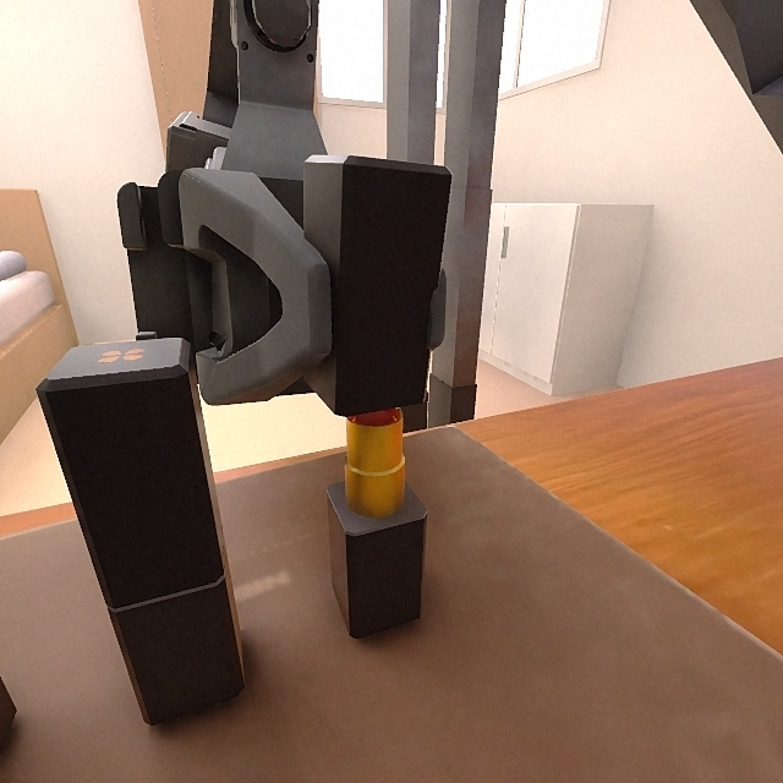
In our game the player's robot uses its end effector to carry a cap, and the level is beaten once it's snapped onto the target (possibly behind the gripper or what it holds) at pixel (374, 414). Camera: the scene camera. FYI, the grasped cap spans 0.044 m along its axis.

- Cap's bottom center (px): (363, 388)
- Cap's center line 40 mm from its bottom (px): (376, 184)
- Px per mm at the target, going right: 4.3
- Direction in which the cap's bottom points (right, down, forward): [-0.08, 0.90, 0.42]
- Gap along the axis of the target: 8.0 mm
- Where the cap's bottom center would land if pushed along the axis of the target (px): (364, 422)
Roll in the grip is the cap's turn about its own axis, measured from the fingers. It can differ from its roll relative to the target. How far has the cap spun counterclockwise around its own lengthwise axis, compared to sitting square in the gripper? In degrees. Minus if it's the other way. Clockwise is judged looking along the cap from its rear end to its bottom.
7.6
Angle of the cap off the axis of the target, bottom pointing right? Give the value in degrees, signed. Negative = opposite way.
-4.2
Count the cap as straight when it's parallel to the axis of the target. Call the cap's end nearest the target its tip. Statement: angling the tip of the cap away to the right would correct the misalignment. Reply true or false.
true
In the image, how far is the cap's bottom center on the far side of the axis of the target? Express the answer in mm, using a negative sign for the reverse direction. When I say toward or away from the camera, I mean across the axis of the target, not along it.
-3.8
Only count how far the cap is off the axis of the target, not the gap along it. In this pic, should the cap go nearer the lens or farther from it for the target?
Farther
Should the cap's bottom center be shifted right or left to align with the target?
Right
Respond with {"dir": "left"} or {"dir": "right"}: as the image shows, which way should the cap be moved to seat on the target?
{"dir": "right"}
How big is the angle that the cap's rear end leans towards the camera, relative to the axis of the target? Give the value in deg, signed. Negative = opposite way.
2.6
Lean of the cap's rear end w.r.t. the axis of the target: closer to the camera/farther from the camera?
Closer
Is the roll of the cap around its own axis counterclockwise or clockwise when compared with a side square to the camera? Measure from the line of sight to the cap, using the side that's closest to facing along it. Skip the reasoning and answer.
Counterclockwise
